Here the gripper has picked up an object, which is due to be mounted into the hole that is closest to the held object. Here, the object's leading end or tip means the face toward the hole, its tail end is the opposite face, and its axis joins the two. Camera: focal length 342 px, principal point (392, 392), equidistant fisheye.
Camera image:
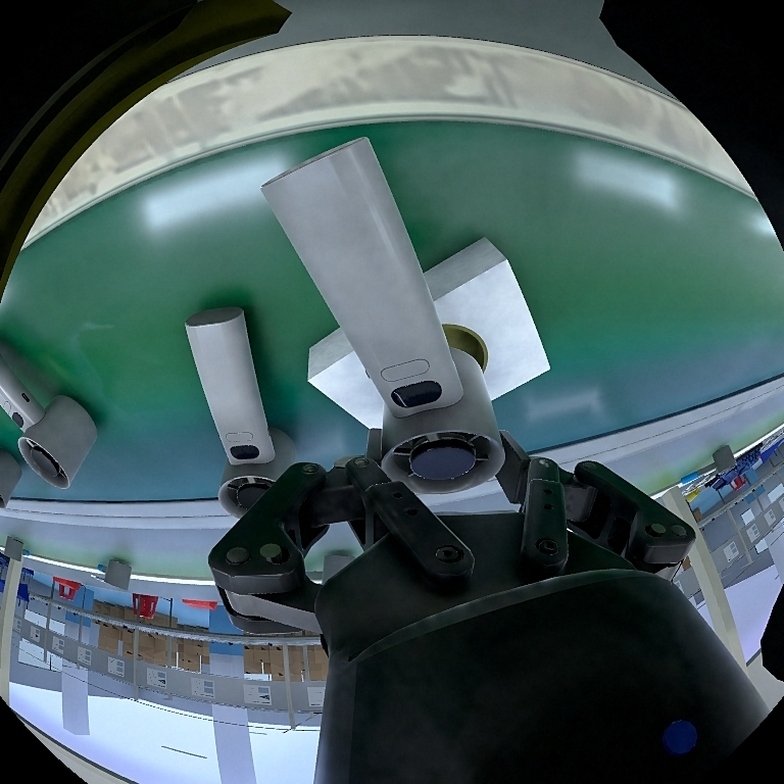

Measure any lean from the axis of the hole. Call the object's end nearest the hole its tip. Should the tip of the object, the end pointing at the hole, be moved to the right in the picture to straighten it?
No
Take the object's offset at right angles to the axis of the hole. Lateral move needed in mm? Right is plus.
3.9 mm
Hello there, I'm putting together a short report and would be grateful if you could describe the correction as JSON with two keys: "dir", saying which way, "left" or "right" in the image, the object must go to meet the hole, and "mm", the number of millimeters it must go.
{"dir": "right", "mm": 3.9}
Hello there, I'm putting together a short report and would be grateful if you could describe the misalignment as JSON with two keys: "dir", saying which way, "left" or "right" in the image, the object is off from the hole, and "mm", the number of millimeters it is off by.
{"dir": "left", "mm": 3.9}
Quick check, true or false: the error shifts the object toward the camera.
False
